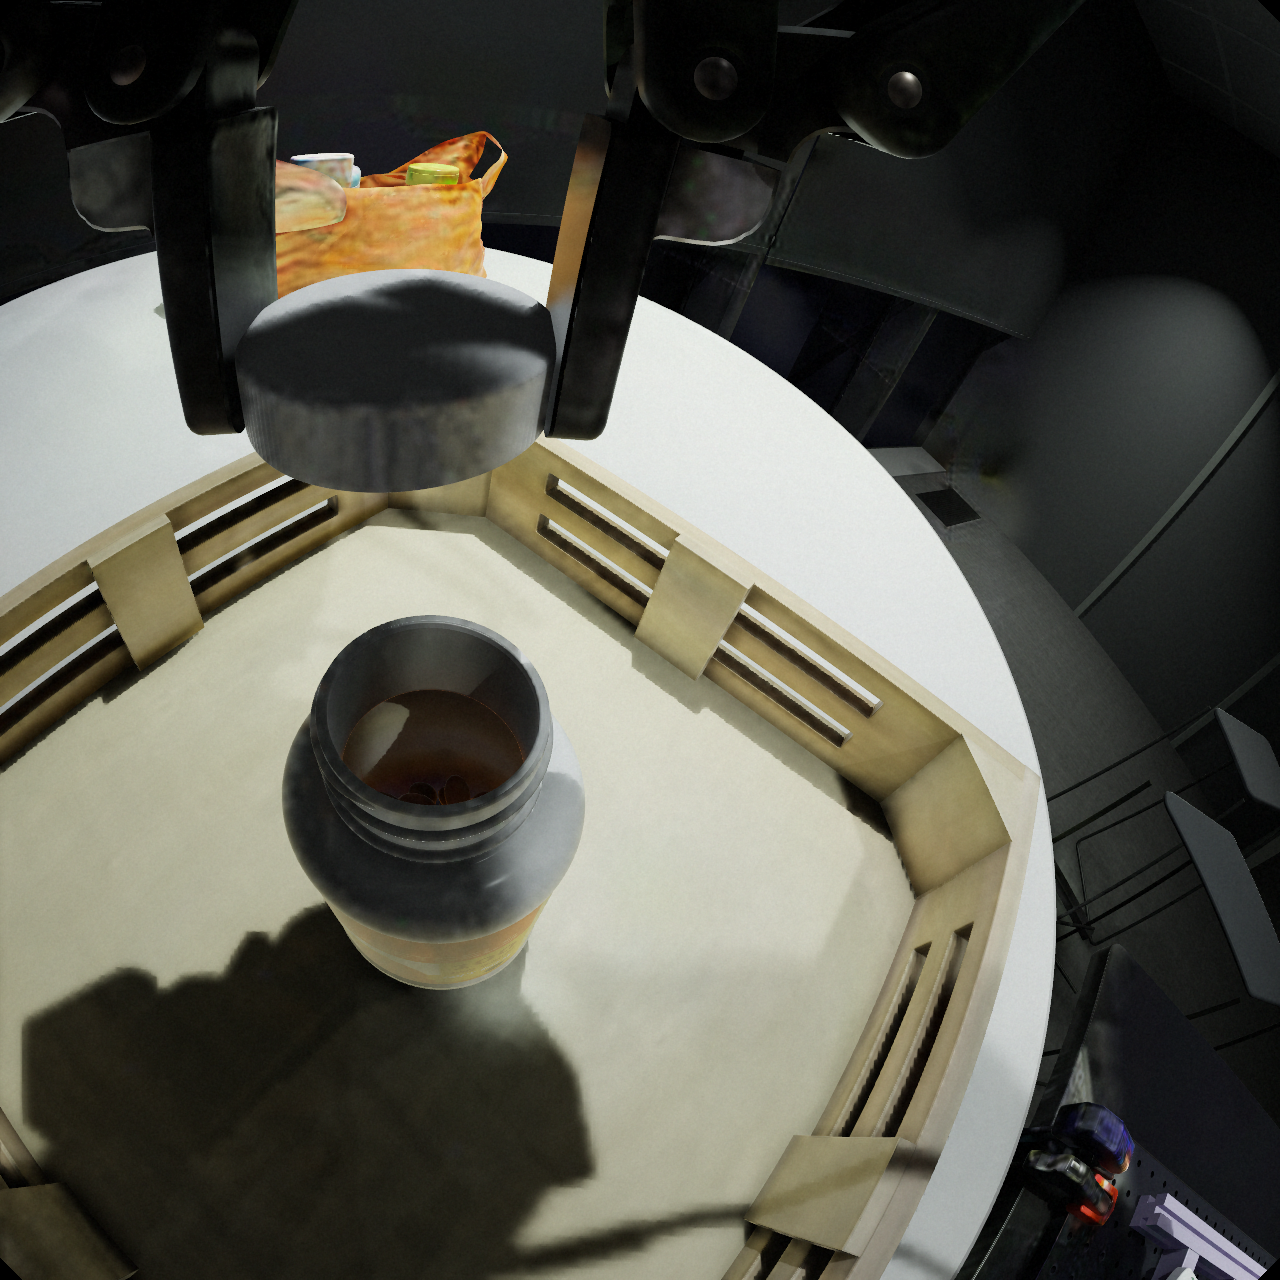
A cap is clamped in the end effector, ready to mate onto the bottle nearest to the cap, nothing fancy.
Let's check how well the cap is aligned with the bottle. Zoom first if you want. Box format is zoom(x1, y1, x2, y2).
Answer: zoom(40, 280, 740, 980)
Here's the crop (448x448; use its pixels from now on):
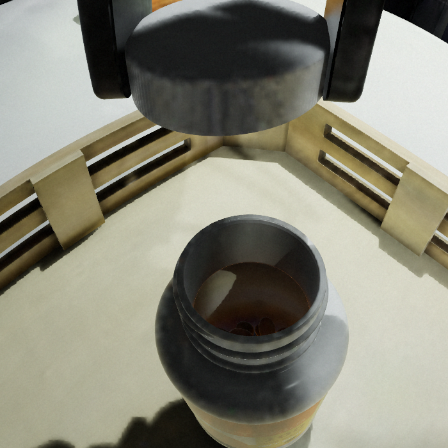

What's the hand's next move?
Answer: Tilt the cap's rear end 3 degrees right and 2 degrees away from the camera, pivoting on its leading end. Move the cap 6.0 mm right and 24.1 mm toward the camera. Then push it straight on.
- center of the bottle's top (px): [251, 271]
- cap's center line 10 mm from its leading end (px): [229, 30]
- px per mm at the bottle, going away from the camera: 3.7
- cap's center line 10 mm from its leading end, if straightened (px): [232, 29]
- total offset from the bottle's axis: 24.8 mm
